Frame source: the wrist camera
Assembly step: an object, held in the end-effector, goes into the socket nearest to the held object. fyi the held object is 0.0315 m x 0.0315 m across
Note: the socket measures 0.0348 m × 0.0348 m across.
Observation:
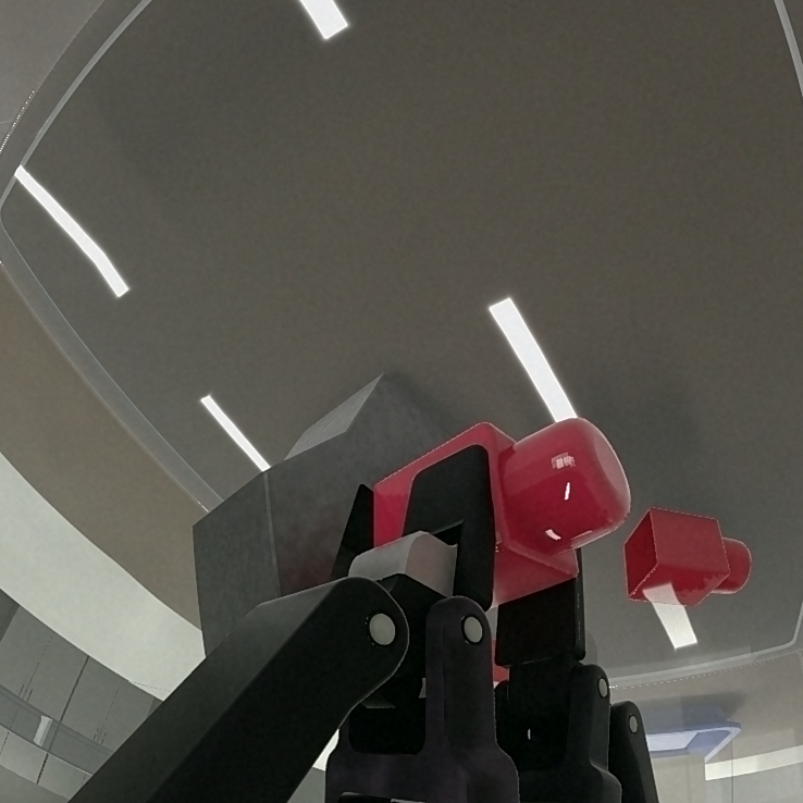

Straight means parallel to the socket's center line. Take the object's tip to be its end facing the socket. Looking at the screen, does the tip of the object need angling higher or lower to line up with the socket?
Higher
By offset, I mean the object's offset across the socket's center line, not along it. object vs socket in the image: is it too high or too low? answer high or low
low
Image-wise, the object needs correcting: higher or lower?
Higher
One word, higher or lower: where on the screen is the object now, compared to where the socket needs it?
lower
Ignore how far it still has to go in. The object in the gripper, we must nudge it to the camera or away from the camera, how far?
Away from the camera, 5.0 mm.
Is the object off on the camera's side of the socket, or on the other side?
the camera's side
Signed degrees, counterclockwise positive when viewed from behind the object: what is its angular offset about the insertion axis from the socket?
+15
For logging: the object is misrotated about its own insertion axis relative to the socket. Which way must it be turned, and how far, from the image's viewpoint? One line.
clockwise 15 degrees
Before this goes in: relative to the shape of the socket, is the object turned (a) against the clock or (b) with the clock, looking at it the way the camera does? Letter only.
a
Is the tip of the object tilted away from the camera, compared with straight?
No
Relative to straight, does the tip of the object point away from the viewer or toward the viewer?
toward
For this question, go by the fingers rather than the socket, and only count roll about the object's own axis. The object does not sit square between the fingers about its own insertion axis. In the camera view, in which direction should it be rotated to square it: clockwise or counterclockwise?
Clockwise
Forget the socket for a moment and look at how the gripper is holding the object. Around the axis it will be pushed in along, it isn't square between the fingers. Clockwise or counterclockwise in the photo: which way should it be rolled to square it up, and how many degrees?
clockwise, 11 degrees
